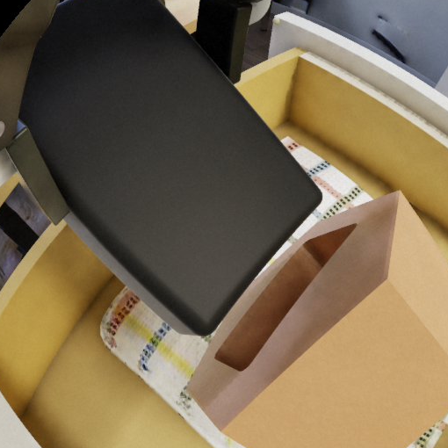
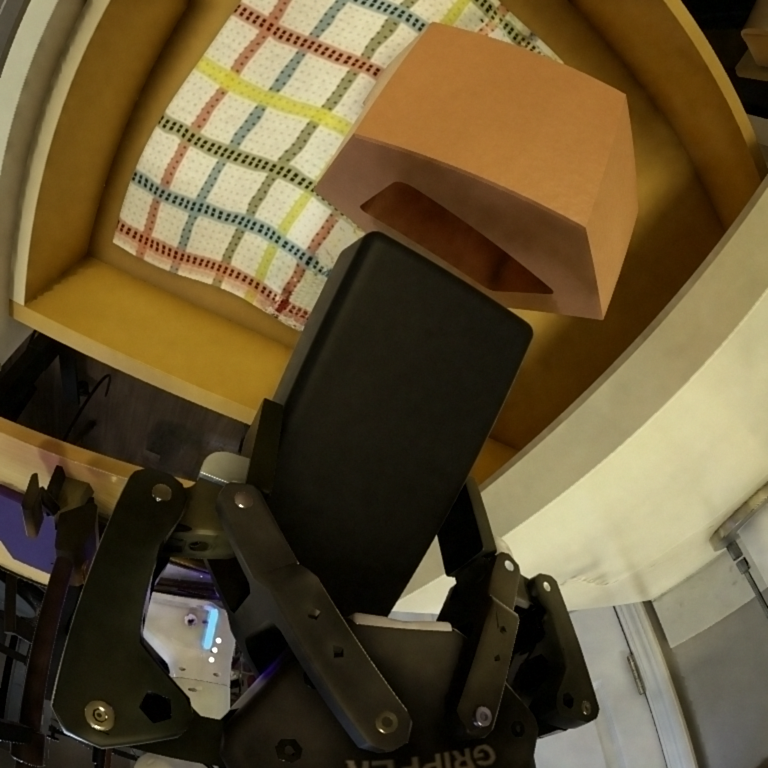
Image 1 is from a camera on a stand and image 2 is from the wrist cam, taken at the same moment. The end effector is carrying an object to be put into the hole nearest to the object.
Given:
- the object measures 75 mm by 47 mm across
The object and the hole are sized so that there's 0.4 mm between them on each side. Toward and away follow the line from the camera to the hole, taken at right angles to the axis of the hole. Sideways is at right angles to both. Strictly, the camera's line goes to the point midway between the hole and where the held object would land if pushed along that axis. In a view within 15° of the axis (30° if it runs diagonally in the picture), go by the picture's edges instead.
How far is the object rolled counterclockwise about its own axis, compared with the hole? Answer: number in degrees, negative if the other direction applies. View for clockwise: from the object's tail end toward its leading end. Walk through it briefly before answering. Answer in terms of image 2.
Across its leading end, its midline runs from (359, 237) to (505, 323)
Matched to the hole, that would run from (360, 236) to (502, 322)
So it's rolled about 3° counterclockwise
Final answer: +3
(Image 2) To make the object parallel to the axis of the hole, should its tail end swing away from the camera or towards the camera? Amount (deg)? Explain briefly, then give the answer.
If it were straight, the object would be seen about 77° from end-on
It's seen about 76° from end-on
Its tail end leans 77 - 76 = 1° towards the camera, so its leading end points away from the camera
Final answer: away, 1°
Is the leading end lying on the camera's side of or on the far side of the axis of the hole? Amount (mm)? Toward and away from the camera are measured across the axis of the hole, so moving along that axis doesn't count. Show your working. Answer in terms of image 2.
Image 2: leading end at (439, 282), hole at (455, 246)
Image 1: leading end at (250, 268), hole at (280, 291)
Let g be the gap along the axis, d the offset away from image 2's camera, and s the offset to the right in image 2
s ≈ 0.1 mm
In image 2 it looks 15.7 mm out along the axis: 0.94 g + 0.33 d = 15.7
In image 1 it looks 1.7 mm across the axis (down is positive): 0.69 d + 0.72 s = 1.7
Solving: g = 15.9 mm, d = 2.4 mm
Final answer: far side, 2.4 mm
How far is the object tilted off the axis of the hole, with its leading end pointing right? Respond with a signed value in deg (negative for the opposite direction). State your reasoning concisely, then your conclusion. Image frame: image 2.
Leading end at (439, 282)
50 mm back along its center line: (385, 397)
If it were straight, that would be at (384, 396)
The difference has a component of 1.3 px right
At about 2.58 px/mm, that's 1.3 / 2.58 = 0.5 mm
Its tail end leans asin(0.5 / 50) = 1° that way, so its leading end points left
Final answer: -1
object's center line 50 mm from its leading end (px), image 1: (168, 180)
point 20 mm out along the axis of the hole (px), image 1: (247, 258)
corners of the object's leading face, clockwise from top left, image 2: (346, 246), (376, 225), (537, 326), (479, 320)
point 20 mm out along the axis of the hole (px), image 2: (435, 289)
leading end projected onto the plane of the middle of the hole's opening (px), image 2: (455, 248)
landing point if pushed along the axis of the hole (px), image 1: (276, 293)
